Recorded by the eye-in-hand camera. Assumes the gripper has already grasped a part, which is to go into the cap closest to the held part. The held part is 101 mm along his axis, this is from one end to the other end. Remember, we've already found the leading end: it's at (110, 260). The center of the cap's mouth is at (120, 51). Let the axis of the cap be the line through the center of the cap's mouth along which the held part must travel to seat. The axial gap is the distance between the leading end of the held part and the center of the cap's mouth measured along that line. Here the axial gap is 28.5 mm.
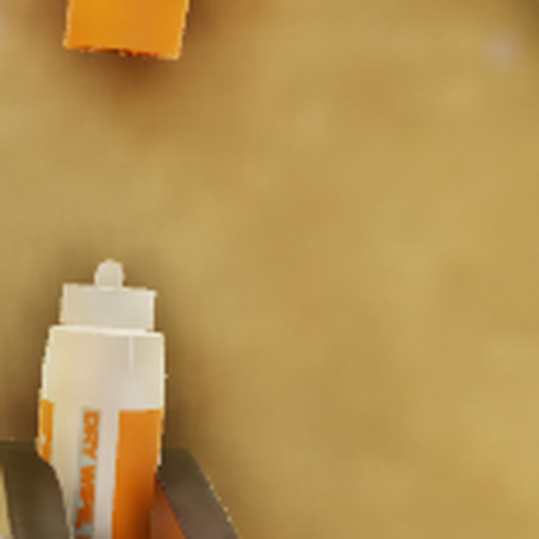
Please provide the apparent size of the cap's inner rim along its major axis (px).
103 px
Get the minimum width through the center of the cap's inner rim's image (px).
5 px
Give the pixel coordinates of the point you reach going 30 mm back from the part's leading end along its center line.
(96, 471)
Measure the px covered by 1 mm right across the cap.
7.4
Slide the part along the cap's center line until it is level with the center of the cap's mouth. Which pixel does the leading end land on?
(141, 54)
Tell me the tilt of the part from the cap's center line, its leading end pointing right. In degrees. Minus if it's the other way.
-4.3
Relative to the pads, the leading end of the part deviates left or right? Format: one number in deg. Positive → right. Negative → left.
0.1
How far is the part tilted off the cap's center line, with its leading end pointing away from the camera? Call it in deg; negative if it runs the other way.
7.6
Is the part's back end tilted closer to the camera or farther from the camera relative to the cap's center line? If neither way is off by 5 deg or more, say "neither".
Closer
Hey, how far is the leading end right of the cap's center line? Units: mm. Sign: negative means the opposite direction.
2.7
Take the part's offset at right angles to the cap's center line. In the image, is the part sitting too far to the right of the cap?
Yes
